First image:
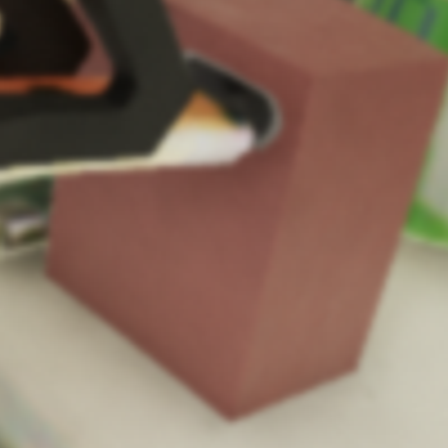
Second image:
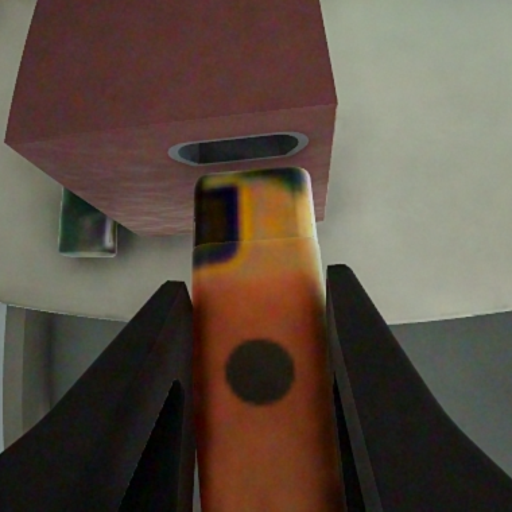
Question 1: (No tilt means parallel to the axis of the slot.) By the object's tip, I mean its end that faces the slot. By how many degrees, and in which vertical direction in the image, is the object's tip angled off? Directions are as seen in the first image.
8° down
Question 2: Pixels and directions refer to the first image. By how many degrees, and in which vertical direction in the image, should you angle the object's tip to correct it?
8° up
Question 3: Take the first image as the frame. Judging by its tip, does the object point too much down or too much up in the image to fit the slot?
down
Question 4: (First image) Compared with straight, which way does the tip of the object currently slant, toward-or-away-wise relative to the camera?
Away from the camera
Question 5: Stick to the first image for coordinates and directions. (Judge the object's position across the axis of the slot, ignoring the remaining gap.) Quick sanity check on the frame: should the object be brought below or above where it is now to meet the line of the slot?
Above
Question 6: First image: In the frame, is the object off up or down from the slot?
down
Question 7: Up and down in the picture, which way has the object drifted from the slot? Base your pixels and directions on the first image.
Down
